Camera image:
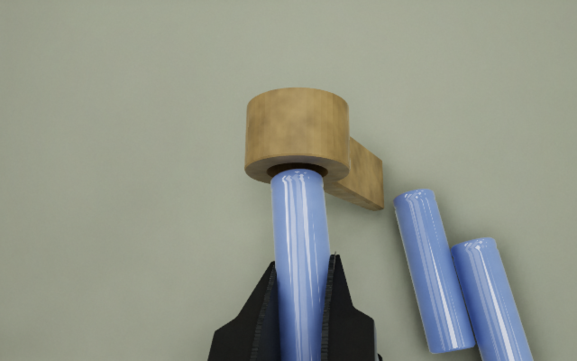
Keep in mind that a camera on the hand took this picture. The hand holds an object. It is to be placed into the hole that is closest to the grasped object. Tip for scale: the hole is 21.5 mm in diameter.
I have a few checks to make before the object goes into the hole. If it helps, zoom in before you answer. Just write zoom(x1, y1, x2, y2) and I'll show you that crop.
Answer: zoom(120, 111, 370, 361)
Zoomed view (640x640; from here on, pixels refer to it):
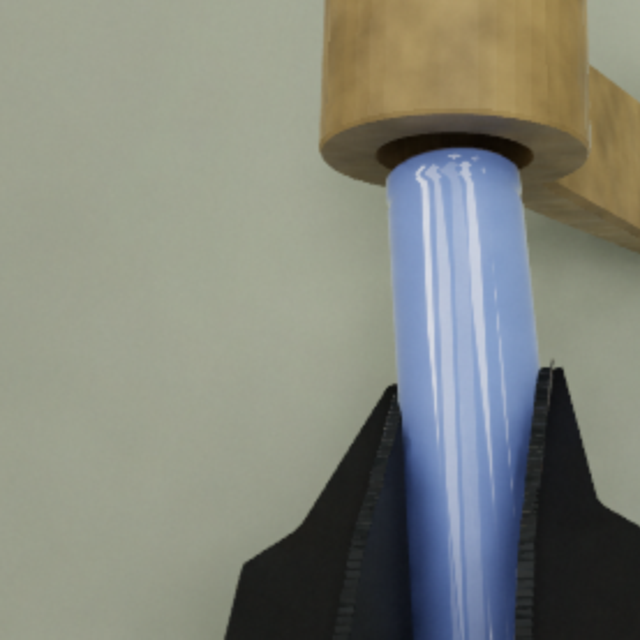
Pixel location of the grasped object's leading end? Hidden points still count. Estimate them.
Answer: (452, 173)
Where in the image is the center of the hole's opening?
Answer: (454, 157)
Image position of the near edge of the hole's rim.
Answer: (454, 132)
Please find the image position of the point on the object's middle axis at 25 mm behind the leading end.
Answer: (466, 352)
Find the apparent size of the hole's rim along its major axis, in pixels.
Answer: 158
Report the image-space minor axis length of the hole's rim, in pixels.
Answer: 47
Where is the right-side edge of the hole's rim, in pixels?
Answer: (533, 157)
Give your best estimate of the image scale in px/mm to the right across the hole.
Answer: 7.4
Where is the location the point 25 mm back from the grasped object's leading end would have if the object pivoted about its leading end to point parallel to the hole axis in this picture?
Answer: (450, 360)
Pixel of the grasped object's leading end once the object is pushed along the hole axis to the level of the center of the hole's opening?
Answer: (452, 153)
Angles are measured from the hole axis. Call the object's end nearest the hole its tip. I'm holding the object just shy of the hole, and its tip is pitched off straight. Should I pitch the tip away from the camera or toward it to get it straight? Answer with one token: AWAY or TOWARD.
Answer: TOWARD
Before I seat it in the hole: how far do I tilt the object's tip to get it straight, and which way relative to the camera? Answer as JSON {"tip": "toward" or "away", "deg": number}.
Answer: {"tip": "toward", "deg": 9}
